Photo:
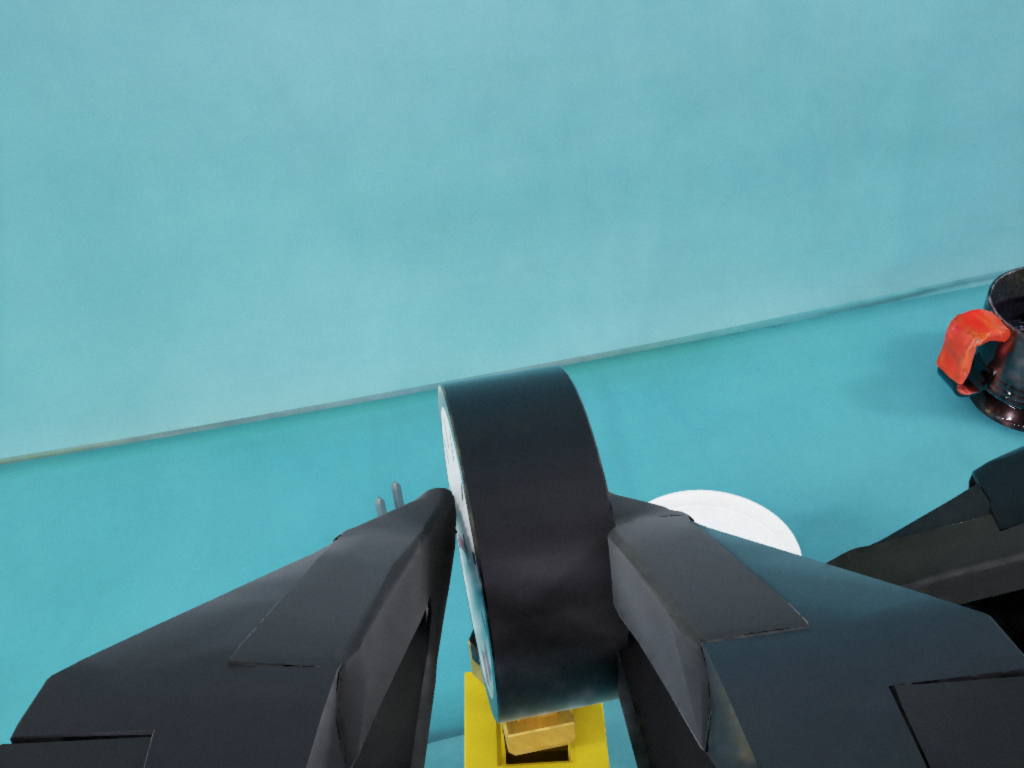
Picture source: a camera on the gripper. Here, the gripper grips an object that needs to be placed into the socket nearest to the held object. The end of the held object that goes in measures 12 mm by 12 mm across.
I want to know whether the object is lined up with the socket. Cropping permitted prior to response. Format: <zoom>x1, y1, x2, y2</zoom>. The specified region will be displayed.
<zoom>430, 528, 670, 768</zoom>
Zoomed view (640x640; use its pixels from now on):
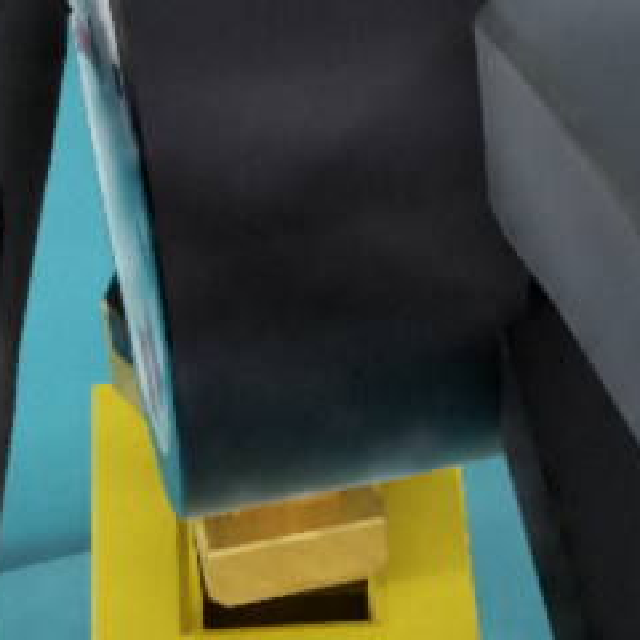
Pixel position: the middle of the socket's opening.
(279,534)
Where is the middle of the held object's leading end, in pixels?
(281,527)
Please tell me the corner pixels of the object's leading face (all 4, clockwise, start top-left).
(186,474), (342,442), (379,583), (217,617)
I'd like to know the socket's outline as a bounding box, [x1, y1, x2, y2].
[182, 445, 380, 628]
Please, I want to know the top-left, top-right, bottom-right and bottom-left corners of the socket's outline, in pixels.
(182,455), (366,445), (380,617), (187,628)
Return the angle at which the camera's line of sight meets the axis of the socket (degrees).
30 deg
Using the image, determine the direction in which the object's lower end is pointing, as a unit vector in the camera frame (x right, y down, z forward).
[0.05, 0.76, 0.65]
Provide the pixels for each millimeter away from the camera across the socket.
13.2
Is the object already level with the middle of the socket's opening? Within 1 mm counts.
no
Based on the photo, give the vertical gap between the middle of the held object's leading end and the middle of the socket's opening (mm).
4 mm
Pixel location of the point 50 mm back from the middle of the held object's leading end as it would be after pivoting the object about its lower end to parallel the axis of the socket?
(247,59)
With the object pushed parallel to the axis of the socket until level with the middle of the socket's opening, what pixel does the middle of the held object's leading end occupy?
(283,559)
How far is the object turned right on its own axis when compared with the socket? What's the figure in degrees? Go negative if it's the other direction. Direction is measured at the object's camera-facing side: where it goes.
9
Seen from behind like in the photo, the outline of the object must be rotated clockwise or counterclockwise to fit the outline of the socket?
clockwise
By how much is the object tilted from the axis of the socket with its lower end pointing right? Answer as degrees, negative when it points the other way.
-1
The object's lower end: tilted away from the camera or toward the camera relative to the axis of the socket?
toward
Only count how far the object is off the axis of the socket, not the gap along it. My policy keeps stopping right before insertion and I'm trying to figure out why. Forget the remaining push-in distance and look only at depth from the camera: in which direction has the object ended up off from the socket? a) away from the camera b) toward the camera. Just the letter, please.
b
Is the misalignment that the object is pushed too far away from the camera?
No
